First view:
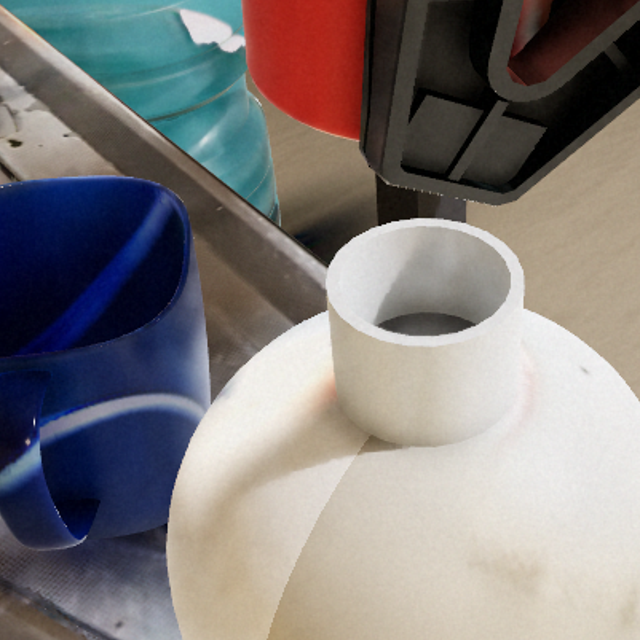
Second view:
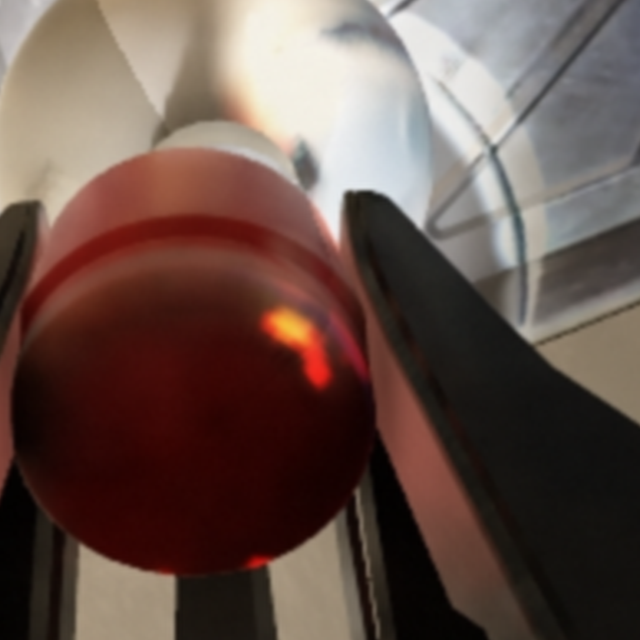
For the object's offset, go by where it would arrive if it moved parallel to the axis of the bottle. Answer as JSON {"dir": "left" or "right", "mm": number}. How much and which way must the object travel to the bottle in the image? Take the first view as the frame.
{"dir": "right", "mm": 1.7}
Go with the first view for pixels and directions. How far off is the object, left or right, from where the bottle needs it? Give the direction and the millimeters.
1.7 mm left
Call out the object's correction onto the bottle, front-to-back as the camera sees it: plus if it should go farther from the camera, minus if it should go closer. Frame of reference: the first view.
+4.3 mm
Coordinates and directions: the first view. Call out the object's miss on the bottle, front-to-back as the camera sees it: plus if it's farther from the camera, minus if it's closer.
-4.3 mm
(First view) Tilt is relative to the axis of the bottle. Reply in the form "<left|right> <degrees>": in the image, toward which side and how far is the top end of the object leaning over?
right 2
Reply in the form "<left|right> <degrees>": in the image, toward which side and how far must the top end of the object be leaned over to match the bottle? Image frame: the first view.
left 2
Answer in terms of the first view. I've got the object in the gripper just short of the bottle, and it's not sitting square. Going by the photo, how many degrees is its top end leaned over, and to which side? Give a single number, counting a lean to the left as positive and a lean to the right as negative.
-2°
